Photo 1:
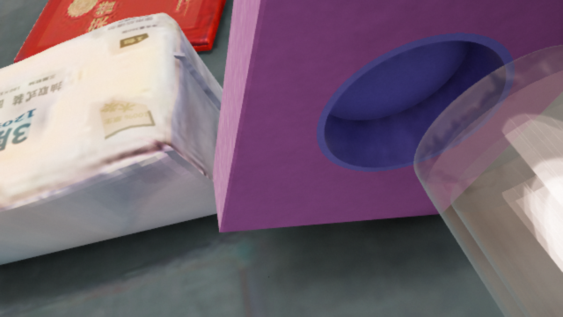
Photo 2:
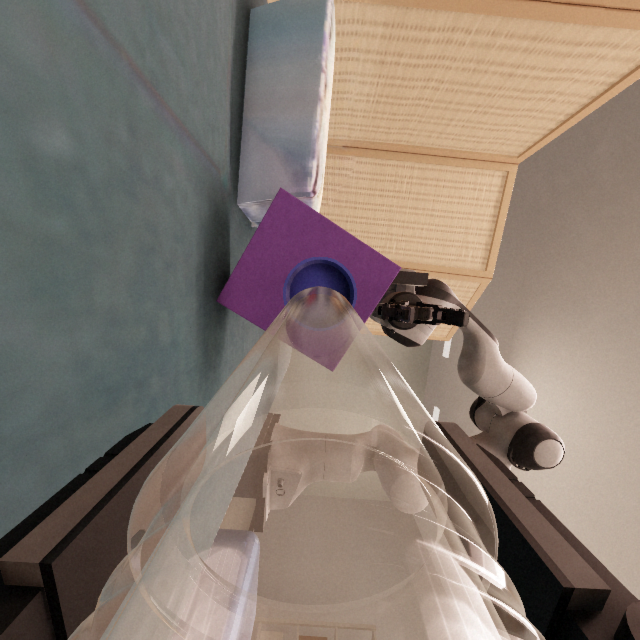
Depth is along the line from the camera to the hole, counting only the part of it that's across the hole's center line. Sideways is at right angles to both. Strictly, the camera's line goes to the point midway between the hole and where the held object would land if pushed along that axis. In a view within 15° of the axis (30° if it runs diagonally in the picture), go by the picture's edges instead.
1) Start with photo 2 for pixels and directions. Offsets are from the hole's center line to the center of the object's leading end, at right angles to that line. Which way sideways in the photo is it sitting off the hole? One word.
left
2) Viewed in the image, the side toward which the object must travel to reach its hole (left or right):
Right
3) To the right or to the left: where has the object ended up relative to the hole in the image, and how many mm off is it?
To the left, 1 mm
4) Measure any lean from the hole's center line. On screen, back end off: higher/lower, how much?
Lower, 8°
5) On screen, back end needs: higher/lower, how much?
Higher, 8°
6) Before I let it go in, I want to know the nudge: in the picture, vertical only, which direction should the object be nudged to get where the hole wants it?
Up
